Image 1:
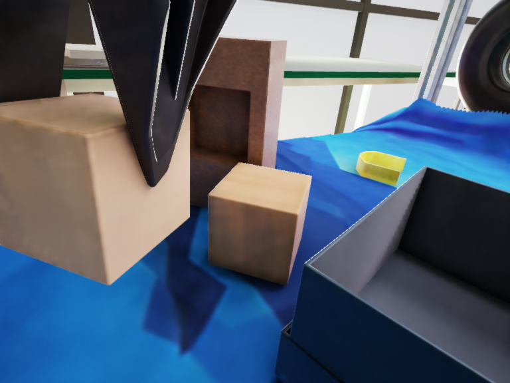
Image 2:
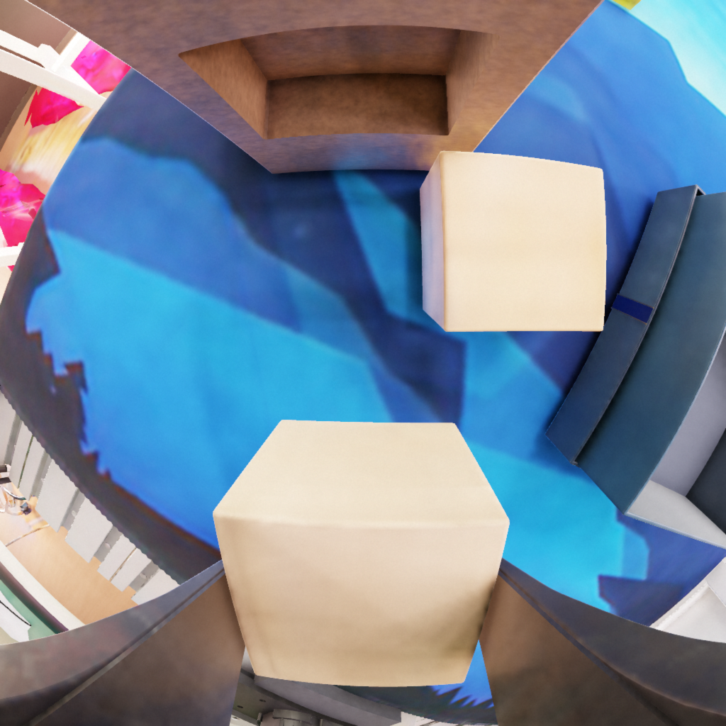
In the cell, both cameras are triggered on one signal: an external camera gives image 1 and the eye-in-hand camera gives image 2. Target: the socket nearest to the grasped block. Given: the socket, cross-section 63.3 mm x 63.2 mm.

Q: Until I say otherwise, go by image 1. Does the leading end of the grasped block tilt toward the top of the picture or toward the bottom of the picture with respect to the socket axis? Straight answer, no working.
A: down
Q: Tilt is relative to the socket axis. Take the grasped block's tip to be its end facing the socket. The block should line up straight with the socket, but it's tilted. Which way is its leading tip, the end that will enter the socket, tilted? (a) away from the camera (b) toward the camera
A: a
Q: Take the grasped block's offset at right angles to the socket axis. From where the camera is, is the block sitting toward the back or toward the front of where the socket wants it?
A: front
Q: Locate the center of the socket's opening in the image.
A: (212, 126)
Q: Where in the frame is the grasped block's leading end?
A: (142, 157)
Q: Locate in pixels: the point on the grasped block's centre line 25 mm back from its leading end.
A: (107, 171)
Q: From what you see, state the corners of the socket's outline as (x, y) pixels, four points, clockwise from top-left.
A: (177, 81), (250, 91), (247, 168), (181, 155)
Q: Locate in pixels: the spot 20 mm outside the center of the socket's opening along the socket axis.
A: (201, 133)
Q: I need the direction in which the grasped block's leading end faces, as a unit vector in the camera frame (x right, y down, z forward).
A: [0.33, -0.37, 0.87]
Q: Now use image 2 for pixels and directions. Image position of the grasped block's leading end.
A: (364, 458)
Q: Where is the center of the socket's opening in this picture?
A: (346, 94)
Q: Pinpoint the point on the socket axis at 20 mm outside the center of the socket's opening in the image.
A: (345, 163)
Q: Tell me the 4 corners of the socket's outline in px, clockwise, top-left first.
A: (176, 53), (501, 35), (448, 135), (264, 139)
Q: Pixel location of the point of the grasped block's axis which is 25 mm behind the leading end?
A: (363, 536)
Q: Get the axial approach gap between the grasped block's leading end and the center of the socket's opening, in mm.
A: 94.6
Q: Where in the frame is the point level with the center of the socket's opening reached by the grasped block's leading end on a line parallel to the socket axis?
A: (365, 78)
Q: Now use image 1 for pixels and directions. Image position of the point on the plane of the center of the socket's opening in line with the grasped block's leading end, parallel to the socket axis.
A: (218, 116)
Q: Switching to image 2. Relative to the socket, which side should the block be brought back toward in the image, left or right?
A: Left
